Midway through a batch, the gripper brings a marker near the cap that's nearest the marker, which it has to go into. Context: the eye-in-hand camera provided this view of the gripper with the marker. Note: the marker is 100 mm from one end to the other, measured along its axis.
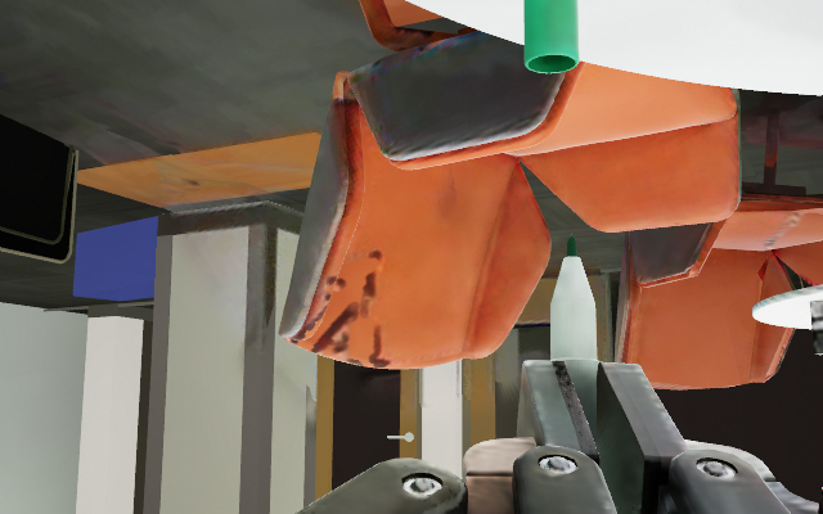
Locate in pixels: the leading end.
(571, 232)
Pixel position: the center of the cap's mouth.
(551, 63)
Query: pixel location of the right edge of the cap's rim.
(575, 62)
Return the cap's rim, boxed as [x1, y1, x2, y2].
[528, 54, 575, 72]
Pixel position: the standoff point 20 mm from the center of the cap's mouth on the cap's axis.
(553, 161)
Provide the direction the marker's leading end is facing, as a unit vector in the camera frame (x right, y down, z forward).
[0.02, -0.97, 0.24]
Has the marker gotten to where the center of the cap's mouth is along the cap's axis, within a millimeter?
No
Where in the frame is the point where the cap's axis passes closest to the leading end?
(554, 232)
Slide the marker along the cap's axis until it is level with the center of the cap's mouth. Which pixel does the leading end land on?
(568, 63)
